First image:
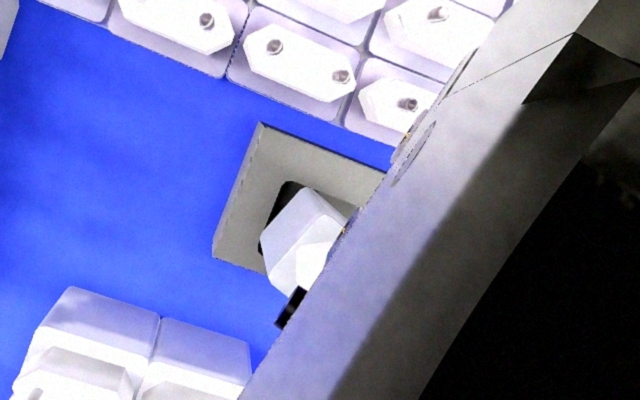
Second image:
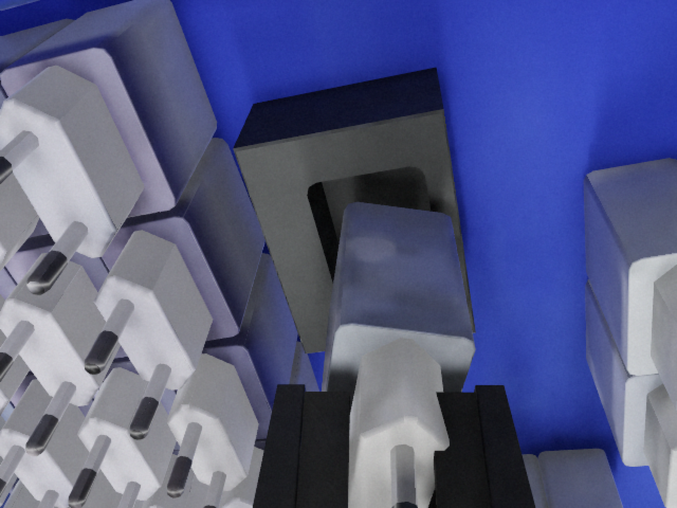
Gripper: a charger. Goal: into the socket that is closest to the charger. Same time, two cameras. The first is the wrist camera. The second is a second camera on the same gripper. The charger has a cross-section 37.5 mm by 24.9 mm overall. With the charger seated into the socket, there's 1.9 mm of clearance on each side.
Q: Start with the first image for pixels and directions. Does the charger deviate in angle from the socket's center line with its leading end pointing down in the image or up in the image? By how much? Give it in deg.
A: Up, 1°

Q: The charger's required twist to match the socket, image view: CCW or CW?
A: CCW

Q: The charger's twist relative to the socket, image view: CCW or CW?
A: CW

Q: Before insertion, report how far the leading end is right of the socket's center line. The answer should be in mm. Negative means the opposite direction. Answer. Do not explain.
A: -2.0

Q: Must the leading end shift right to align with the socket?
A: Yes

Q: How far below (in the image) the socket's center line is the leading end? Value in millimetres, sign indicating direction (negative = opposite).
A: 1.0
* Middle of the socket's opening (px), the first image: (323, 235)
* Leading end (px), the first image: (321, 245)
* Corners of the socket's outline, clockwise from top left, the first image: (284, 177), (391, 218), (360, 290), (254, 253)
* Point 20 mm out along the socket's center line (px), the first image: (333, 250)
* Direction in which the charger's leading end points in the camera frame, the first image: [-0.15, -0.20, 0.97]
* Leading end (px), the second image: (386, 271)
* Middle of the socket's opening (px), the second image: (379, 245)
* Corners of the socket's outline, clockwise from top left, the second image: (303, 184), (422, 164), (446, 300), (342, 314)
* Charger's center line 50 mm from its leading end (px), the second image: (390, 438)
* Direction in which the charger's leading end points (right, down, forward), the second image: [0.05, -0.57, 0.82]
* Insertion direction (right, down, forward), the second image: [0.07, -0.58, 0.82]
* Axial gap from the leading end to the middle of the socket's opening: 9.5 mm
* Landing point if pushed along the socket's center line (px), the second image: (386, 249)
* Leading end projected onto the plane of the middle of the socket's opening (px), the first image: (317, 238)
